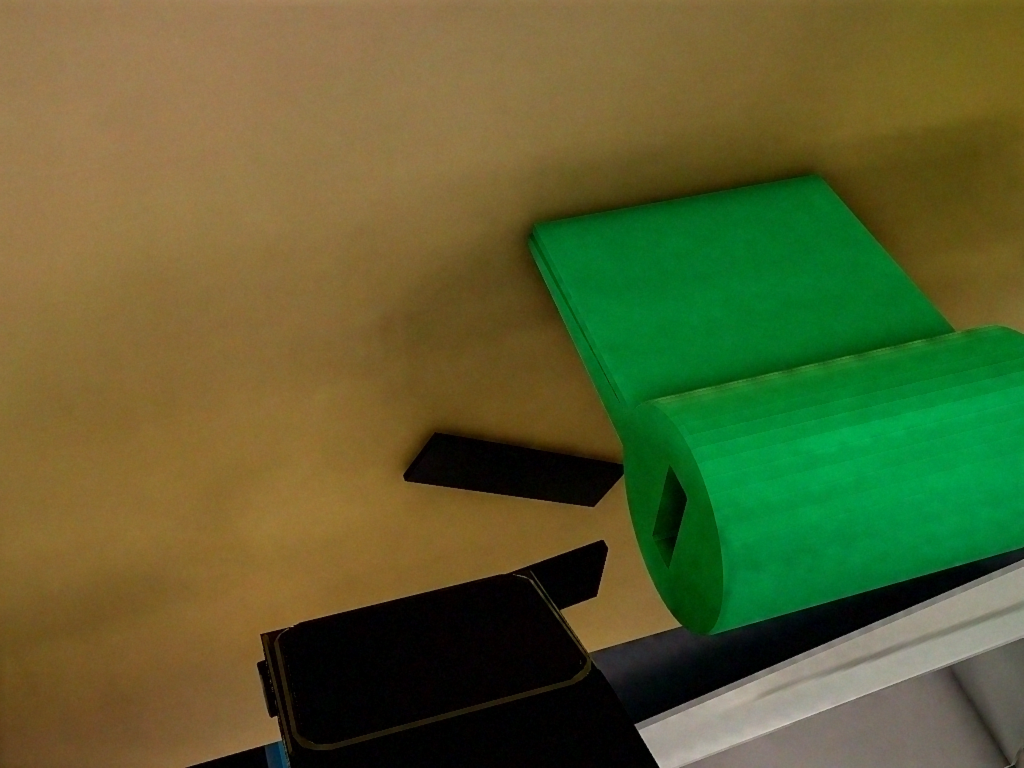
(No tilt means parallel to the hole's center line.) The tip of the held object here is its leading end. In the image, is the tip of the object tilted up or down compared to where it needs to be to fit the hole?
up
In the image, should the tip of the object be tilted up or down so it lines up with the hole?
down
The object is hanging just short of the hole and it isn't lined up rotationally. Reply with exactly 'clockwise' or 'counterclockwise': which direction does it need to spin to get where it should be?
counterclockwise
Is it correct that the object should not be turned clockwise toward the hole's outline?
Yes
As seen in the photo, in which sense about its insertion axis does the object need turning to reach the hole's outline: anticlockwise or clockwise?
anticlockwise
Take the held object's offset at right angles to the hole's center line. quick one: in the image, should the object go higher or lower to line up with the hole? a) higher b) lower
a
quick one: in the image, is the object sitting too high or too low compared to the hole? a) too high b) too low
b
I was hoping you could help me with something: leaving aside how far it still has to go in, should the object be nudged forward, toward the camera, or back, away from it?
forward
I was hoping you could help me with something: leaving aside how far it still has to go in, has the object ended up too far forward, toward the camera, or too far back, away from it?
back
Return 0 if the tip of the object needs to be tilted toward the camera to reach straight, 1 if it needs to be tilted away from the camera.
0
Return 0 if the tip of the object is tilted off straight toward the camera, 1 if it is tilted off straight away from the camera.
1
